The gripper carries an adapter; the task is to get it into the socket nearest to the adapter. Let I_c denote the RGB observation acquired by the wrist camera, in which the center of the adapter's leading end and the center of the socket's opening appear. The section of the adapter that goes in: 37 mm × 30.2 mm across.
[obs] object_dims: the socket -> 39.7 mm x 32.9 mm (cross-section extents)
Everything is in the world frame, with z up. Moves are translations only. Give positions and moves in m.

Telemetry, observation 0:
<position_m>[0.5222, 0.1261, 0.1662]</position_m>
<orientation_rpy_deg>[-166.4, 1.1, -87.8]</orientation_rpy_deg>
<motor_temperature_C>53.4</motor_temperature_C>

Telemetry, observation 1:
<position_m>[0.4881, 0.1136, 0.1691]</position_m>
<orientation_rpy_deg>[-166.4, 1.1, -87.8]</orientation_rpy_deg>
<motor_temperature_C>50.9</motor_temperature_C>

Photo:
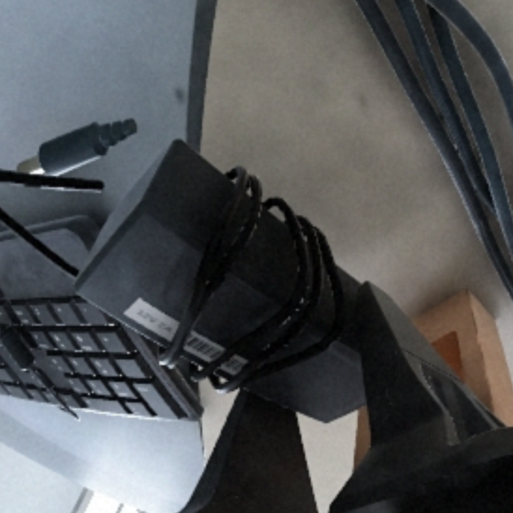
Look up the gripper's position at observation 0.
[0.5222, 0.1261, 0.1662]
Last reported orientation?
[-166.4, 1.1, -87.8]
